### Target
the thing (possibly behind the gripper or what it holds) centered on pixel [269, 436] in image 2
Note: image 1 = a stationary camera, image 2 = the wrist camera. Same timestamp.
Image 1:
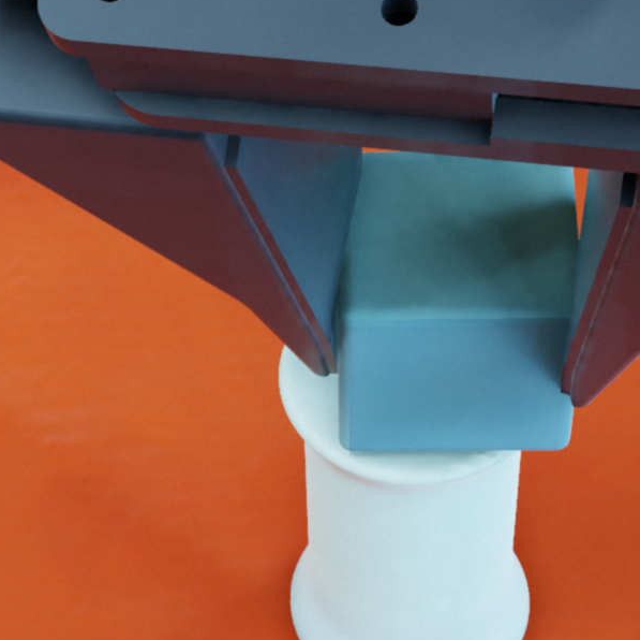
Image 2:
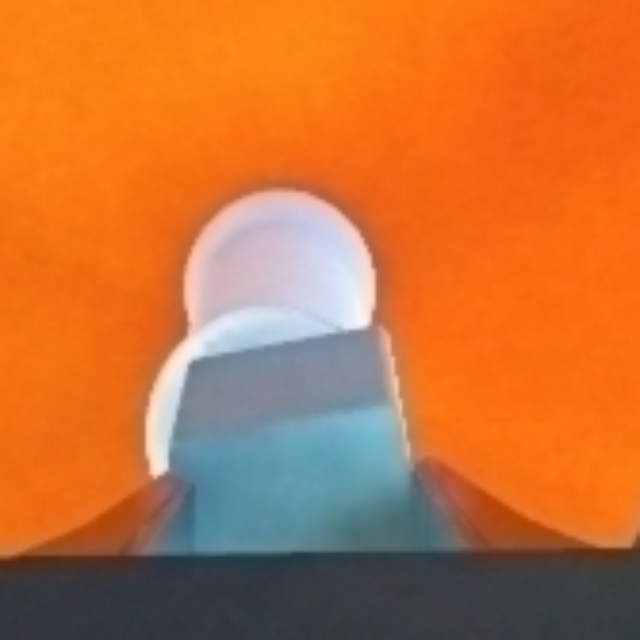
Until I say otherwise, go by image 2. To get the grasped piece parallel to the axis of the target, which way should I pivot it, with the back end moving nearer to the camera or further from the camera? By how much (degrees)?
further, 1 degree
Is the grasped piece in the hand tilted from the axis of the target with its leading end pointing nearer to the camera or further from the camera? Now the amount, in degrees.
further, 1 degree
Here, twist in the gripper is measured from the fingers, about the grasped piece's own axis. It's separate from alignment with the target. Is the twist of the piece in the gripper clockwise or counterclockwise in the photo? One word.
counterclockwise
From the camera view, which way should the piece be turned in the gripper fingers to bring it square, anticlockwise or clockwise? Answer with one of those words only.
clockwise
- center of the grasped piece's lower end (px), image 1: (450, 369)
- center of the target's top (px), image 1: (413, 367)
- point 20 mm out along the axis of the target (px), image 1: (417, 248)
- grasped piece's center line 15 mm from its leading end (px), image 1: (454, 279)
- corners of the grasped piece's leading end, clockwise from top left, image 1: (337, 289), (557, 285), (570, 455), (338, 456)
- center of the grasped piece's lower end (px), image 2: (302, 439)
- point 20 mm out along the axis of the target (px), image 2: (263, 530)
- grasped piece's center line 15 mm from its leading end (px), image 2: (302, 504)
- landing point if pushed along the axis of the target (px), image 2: (302, 437)
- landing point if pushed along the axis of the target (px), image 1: (449, 372)
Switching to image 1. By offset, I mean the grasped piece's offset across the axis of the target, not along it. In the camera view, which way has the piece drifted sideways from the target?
To the right
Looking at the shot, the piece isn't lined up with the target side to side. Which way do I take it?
Left
